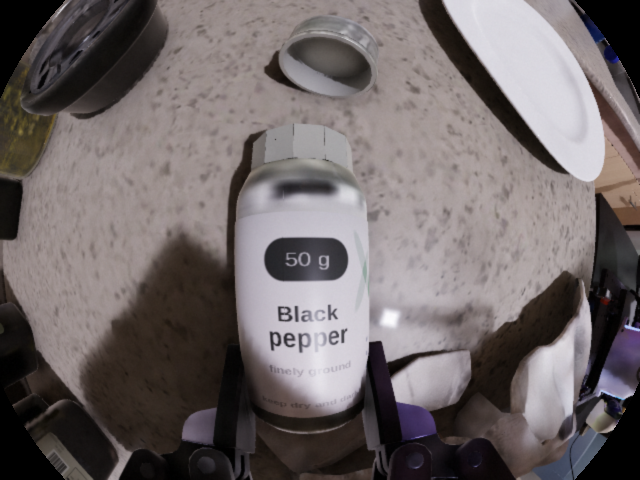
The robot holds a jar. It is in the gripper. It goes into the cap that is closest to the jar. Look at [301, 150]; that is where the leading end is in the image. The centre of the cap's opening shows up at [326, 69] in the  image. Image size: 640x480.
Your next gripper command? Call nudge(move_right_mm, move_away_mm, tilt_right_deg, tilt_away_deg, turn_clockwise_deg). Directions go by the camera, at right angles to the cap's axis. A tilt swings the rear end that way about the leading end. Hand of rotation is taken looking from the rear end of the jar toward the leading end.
nudge(-0.2, -4.5, -14, 7, 0)
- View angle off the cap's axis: 48°
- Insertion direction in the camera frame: [0.23, -0.97, 0.05]
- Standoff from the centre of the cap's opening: 39 mm
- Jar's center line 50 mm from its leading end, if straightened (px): [268, 282]
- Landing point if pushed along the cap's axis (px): [325, 75]
